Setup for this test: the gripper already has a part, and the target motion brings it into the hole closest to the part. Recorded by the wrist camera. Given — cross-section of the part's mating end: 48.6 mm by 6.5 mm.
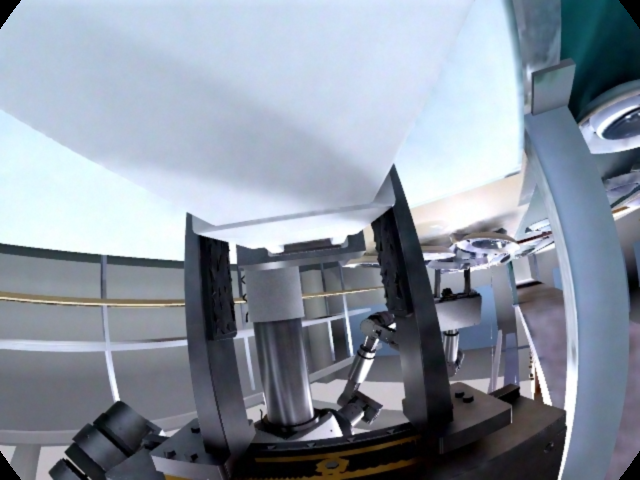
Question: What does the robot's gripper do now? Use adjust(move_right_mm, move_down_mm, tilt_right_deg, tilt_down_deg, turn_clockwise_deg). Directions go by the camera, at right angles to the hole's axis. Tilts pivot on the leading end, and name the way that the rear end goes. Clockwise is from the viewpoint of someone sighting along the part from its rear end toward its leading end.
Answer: adjust(-0.3, -0.1, -1, -4, 2)
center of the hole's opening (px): (307, 246)
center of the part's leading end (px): (307, 243)
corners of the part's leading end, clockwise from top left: (270, 244), (343, 233), (344, 242), (271, 253)
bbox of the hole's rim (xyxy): [271, 236, 344, 255]
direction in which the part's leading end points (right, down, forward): [0.01, 0.16, 0.99]
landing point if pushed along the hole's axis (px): (308, 246)
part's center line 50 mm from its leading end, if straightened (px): (299, 221)
